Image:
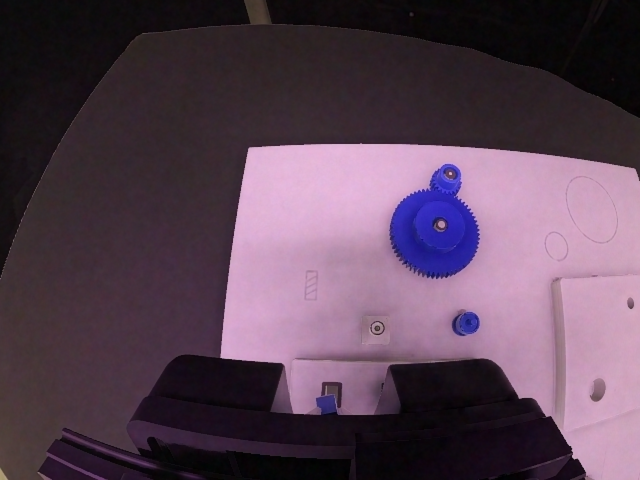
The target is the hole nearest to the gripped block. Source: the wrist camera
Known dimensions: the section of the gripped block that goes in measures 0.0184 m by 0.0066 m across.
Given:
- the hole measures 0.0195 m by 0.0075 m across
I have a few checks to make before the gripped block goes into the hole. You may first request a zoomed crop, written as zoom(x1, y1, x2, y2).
zoom(280, 370, 380, 470)
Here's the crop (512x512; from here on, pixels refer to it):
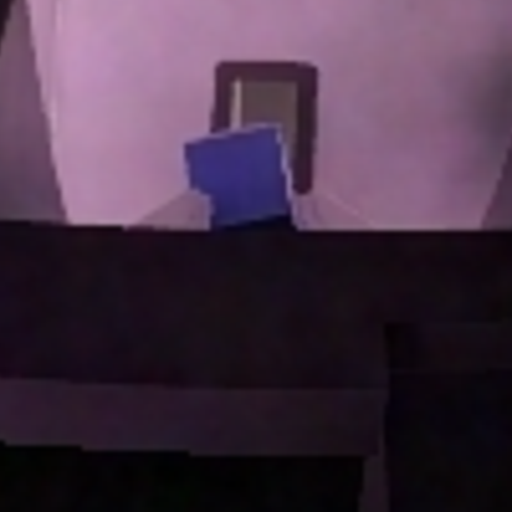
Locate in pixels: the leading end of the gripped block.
(251, 209)
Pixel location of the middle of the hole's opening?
(261, 161)
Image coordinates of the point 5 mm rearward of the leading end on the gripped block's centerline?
(251, 220)
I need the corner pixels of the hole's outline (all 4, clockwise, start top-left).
(233, 79), (298, 82), (290, 241), (225, 238)
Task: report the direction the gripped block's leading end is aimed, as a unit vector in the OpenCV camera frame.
[0.02, 0.30, 0.95]
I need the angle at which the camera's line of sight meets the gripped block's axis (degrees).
13 degrees
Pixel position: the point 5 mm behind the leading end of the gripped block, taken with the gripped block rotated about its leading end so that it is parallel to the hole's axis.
(247, 217)
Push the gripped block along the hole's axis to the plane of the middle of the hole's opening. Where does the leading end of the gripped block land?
(263, 182)
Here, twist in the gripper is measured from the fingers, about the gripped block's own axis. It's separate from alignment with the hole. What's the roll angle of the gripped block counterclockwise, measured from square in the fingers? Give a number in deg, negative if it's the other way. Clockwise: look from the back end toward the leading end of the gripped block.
13
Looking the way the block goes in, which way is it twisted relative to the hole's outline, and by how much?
Counterclockwise, 14°
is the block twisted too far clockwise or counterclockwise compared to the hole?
counterclockwise
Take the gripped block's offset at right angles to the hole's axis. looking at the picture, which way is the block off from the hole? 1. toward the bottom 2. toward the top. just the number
1
